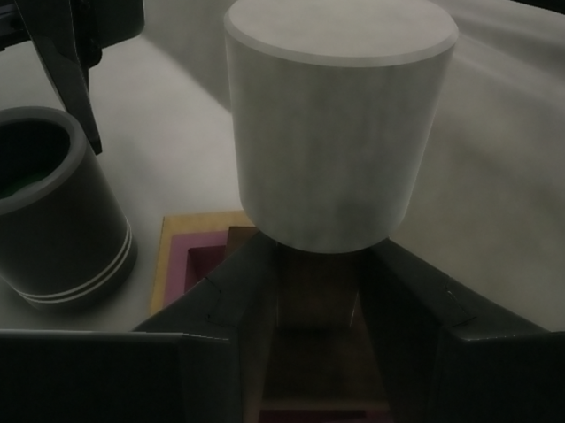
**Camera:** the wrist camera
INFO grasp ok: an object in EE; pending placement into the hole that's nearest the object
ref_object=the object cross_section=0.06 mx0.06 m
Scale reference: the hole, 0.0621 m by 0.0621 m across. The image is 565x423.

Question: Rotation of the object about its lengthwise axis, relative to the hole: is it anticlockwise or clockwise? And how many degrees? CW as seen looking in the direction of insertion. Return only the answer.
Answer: clockwise, 6°

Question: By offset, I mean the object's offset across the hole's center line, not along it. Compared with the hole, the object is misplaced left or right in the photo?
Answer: Right

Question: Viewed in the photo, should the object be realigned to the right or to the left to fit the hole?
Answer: Left

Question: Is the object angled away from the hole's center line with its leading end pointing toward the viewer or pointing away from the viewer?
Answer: toward

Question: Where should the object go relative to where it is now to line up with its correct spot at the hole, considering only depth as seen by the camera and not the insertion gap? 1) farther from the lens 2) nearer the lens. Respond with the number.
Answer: 2

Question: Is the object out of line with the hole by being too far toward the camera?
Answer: No
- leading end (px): (310, 309)
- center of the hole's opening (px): (273, 319)
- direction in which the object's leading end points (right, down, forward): [-0.02, 0.77, 0.64]
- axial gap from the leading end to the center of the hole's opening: 0.0058 m
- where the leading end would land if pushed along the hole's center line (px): (310, 316)
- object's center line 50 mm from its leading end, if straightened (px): (322, 220)
